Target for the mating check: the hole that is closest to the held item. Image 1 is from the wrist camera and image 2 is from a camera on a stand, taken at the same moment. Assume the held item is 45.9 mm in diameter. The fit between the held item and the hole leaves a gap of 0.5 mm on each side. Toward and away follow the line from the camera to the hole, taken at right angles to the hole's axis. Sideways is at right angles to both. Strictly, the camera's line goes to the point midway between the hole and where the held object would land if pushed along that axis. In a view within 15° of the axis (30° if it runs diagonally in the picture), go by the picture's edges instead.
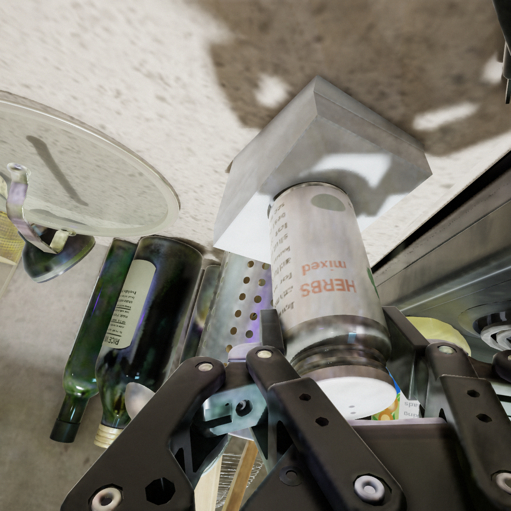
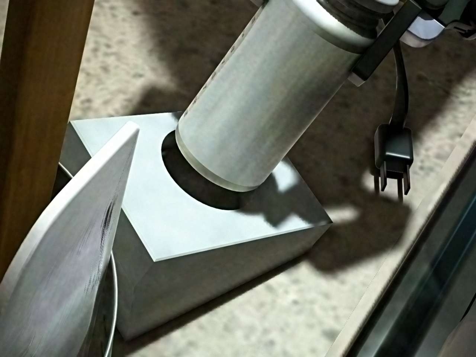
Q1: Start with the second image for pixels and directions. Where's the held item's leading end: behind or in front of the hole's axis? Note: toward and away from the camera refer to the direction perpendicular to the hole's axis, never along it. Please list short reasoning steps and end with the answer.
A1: The second image: leading end at (216, 157), hole at (208, 168)
The first image: leading end at (309, 212), hole at (308, 211)
Let g be the gap along the axis, d the offset away from the second image's camera, and s the offset to the right in the second image
s ≈ -0.2 mm
In the second image it looks 5.5 mm out along the axis: 0.8 g + 0.6 d = 5.5
In the first image it looks 0.5 mm out along the axis: 0.75 g - 0.65 d + 0.11 s = 0.5
Solving: g = 4.0 mm, d = 3.8 mm
=> Behind
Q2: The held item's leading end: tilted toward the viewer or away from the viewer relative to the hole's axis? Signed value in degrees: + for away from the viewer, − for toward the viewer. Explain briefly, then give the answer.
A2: If it were straight, the held item would be seen about 54° from end-on
It's seen about 61° from end-on
Its back end leans 61 - 54 = 7° away from the viewer, so its leading end points toward the viewer
=> -7
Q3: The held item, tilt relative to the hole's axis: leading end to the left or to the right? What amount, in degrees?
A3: 0°
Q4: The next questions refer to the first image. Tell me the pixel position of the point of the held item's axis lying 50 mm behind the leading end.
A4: (321, 284)
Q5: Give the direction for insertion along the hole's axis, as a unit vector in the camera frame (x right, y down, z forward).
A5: [-0.02, -0.82, 0.58]
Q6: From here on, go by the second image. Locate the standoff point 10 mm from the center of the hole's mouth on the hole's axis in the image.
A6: (220, 153)
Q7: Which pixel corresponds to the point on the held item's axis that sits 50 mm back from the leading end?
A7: (279, 74)
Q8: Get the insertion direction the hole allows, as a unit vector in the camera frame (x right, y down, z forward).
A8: [-0.50, 0.63, 0.59]
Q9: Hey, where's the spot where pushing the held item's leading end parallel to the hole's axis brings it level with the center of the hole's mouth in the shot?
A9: (211, 163)
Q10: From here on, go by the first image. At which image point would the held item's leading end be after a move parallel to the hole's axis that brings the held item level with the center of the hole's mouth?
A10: (309, 207)
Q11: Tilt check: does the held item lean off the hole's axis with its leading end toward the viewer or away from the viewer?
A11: Away
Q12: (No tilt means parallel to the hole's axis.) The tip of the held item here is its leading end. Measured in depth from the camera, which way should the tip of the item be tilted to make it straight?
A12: Toward the camera
